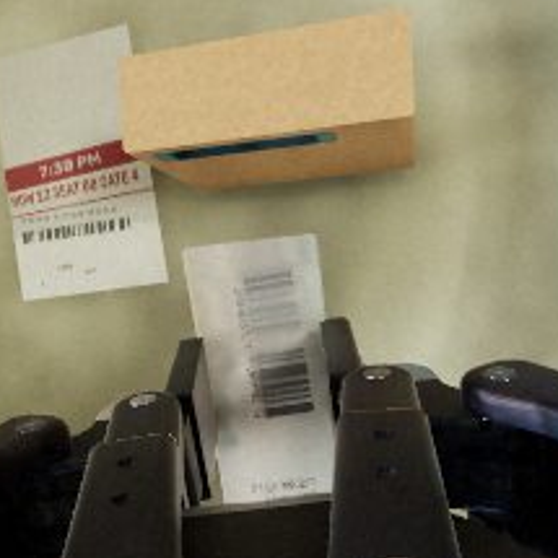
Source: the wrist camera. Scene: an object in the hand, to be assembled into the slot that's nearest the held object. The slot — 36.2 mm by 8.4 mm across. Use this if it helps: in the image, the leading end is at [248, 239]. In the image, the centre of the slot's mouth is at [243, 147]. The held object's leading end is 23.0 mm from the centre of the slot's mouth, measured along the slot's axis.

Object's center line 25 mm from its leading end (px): [261, 347]
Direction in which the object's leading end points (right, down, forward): [-0.13, -0.98, -0.12]
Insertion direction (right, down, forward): [-0.05, -1.00, -0.03]
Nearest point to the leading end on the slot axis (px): [248, 243]
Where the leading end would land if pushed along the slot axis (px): [242, 137]
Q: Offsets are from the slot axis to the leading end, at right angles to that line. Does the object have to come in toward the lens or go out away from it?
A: out
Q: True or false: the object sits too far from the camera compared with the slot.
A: False
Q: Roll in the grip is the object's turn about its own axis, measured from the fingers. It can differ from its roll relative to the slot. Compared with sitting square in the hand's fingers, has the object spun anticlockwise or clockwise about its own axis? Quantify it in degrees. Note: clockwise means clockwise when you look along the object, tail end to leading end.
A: 2 degrees anticlockwise
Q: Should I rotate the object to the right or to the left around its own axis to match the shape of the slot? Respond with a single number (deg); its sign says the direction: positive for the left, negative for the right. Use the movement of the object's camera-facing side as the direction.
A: 10
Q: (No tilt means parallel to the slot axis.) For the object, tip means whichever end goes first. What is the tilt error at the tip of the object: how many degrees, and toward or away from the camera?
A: 6° toward the camera
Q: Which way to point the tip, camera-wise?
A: Away from the camera.
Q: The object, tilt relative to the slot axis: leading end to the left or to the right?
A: Left
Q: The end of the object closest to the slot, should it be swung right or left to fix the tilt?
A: It should be swung right.
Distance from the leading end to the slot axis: 9.8 mm
